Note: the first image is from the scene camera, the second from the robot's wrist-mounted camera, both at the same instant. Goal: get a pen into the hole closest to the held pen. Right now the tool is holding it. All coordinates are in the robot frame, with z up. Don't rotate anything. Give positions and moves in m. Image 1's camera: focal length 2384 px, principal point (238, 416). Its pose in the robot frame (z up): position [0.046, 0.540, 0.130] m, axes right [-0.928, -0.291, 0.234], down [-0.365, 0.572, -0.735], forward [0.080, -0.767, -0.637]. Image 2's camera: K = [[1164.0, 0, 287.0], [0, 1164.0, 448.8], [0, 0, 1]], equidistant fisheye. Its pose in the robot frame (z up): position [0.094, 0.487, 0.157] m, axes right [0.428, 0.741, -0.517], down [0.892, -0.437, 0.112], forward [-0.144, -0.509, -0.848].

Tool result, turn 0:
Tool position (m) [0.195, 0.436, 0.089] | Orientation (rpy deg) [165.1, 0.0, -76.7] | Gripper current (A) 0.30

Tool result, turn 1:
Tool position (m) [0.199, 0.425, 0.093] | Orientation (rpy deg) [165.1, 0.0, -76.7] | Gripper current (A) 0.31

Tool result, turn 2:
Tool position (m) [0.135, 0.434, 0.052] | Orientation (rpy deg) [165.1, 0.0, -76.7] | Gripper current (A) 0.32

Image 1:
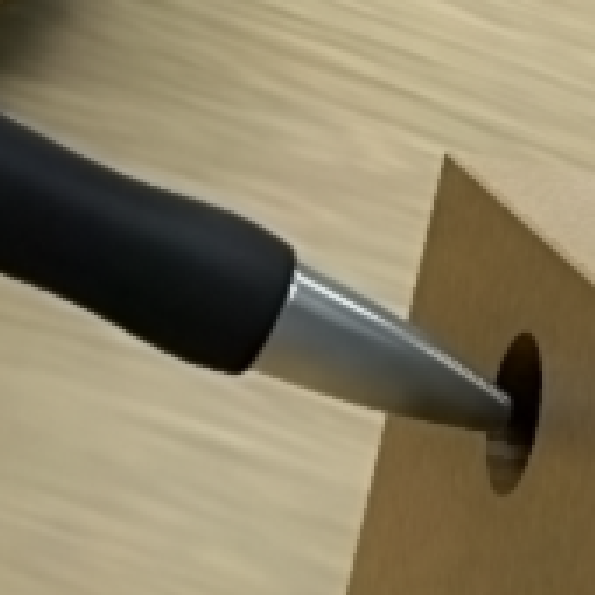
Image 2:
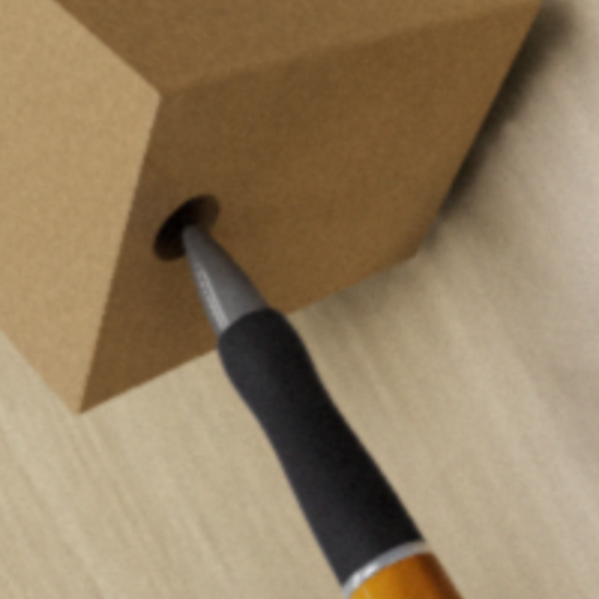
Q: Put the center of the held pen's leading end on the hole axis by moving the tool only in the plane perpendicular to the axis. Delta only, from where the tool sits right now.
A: [0.000, 0.000, 0.000]

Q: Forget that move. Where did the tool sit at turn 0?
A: [0.195, 0.436, 0.089]

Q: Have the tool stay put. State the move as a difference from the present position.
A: [0.000, 0.000, 0.000]
